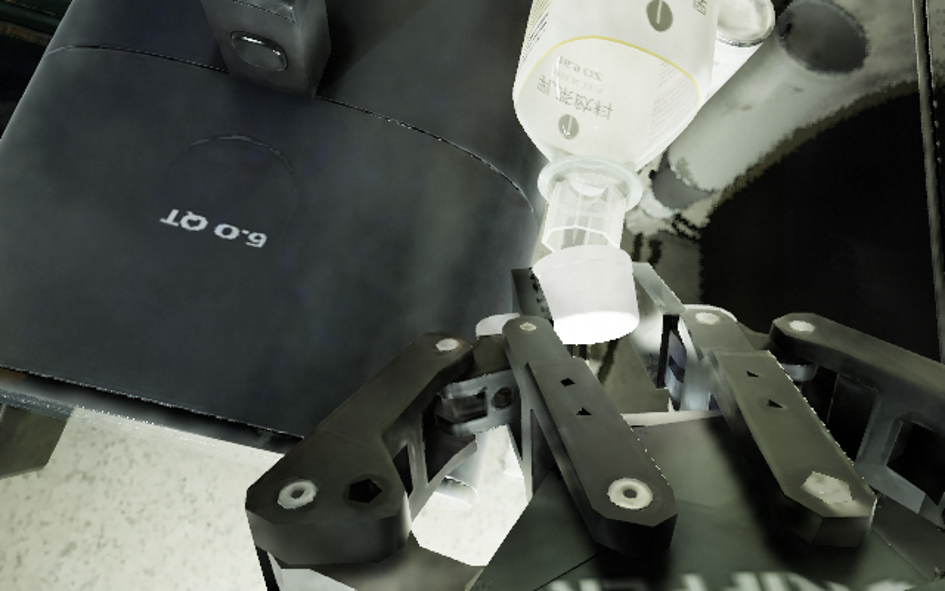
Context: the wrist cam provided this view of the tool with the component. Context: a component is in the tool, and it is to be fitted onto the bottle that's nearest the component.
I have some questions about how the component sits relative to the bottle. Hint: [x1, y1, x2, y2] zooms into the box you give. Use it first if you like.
[460, 190, 660, 390]
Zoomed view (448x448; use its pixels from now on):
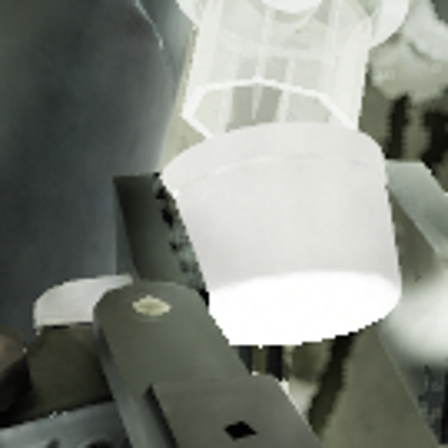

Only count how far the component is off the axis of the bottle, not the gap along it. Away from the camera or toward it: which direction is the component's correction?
Away from the camera.

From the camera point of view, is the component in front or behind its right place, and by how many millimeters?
In front, 2.6 mm

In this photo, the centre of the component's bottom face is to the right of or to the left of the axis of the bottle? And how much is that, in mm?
1.4 mm right

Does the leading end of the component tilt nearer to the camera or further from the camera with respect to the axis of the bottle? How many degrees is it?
1° further

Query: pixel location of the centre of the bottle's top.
[267, 121]

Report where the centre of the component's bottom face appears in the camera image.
[269, 172]

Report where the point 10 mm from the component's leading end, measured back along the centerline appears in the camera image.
[278, 242]

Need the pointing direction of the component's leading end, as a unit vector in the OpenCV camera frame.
[-0.04, -0.92, 0.39]

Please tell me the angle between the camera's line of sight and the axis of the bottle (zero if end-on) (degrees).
63

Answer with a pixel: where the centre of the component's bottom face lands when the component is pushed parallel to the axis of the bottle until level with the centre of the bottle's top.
[278, 114]
